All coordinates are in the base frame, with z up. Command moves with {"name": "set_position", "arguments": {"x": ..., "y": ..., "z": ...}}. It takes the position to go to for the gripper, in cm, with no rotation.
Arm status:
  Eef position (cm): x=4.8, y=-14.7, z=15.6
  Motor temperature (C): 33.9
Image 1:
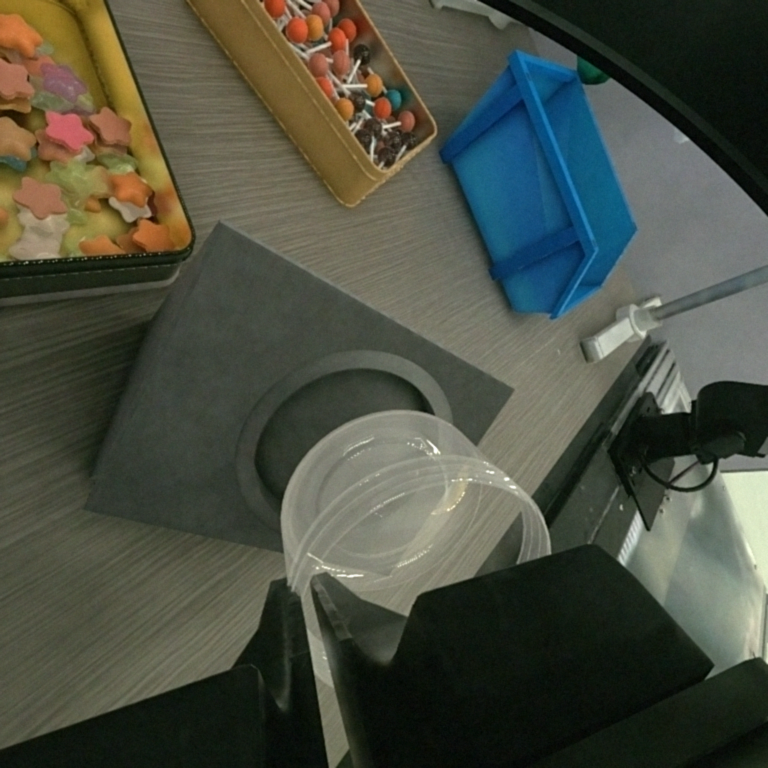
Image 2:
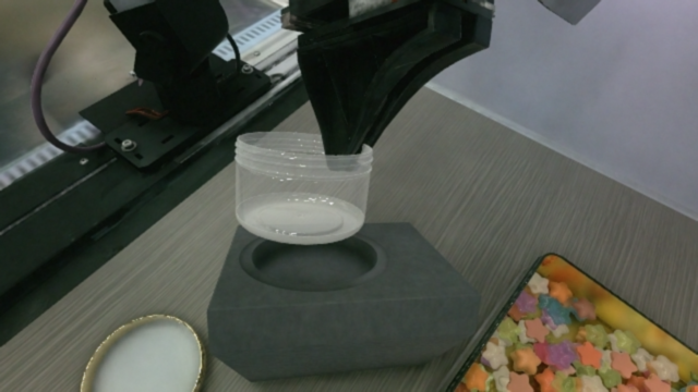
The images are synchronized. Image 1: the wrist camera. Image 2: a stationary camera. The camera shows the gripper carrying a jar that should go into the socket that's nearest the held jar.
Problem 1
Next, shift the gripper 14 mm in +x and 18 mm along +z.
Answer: {"name": "set_position", "arguments": {"x": 6.2, "y": -14.7, "z": 17.4}}
